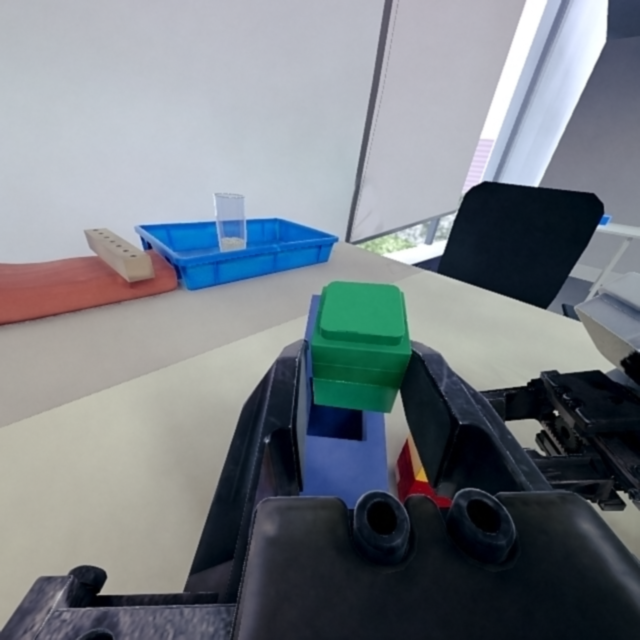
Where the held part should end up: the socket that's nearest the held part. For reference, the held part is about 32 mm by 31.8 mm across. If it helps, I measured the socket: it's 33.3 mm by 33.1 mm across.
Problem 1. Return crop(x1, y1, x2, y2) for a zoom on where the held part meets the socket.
crop(200, 220, 450, 470)
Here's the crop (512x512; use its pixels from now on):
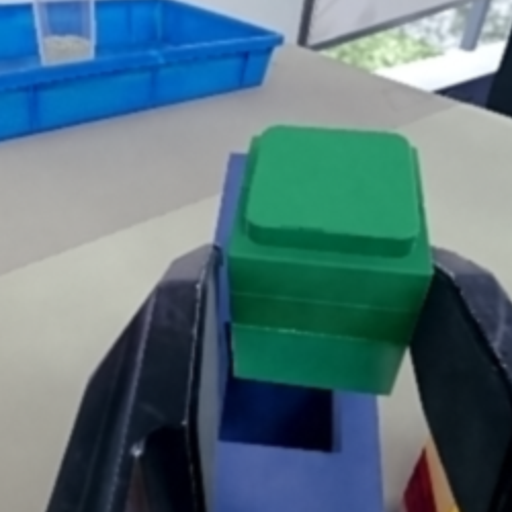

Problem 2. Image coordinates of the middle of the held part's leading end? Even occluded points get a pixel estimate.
(315, 321)

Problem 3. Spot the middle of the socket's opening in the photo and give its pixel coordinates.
(277, 381)

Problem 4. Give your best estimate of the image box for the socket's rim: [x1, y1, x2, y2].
[206, 321, 342, 453]

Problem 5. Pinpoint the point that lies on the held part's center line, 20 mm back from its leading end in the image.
(322, 263)

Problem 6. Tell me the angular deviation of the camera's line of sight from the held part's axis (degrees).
34°

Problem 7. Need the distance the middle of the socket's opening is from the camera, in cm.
15.0 cm

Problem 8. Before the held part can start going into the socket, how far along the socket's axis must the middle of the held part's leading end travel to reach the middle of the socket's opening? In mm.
30.6 mm

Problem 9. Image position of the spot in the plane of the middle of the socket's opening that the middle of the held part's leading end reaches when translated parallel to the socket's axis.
(308, 379)

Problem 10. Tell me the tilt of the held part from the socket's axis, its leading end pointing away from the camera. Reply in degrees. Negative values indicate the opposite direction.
-4

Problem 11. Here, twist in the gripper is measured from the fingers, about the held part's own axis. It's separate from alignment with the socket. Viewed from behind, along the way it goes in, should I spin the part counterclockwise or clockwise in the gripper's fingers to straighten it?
counterclockwise

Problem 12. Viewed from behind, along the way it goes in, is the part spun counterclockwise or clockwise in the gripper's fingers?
clockwise

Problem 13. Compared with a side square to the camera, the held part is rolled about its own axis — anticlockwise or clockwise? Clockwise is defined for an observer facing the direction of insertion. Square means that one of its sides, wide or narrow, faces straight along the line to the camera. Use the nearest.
Anticlockwise

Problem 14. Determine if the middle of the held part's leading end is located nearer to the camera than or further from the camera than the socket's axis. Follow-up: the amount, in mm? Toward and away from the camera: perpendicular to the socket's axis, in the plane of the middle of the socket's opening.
Further, 1.5 mm

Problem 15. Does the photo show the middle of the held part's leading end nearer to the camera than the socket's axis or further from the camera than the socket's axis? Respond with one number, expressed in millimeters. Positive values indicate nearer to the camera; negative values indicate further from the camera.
-1.5

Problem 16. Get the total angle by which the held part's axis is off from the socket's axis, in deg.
4°
